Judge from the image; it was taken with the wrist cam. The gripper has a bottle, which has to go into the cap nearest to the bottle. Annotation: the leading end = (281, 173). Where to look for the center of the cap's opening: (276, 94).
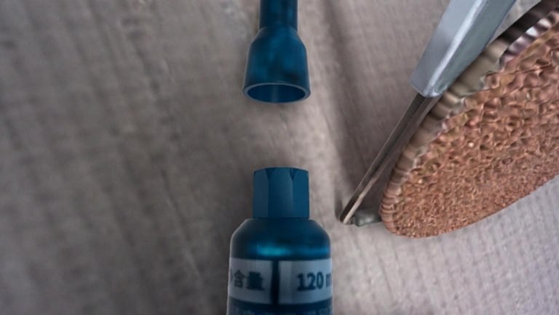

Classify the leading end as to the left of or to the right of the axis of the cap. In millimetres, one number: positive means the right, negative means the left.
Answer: 3.1
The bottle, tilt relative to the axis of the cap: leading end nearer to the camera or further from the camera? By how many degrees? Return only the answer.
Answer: 10 degrees further
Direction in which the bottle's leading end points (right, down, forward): [0.01, -0.97, 0.25]
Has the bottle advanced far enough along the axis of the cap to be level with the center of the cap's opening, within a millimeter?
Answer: No
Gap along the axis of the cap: 35.5 mm
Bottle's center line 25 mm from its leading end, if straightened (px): (280, 231)
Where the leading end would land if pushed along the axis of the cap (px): (283, 93)
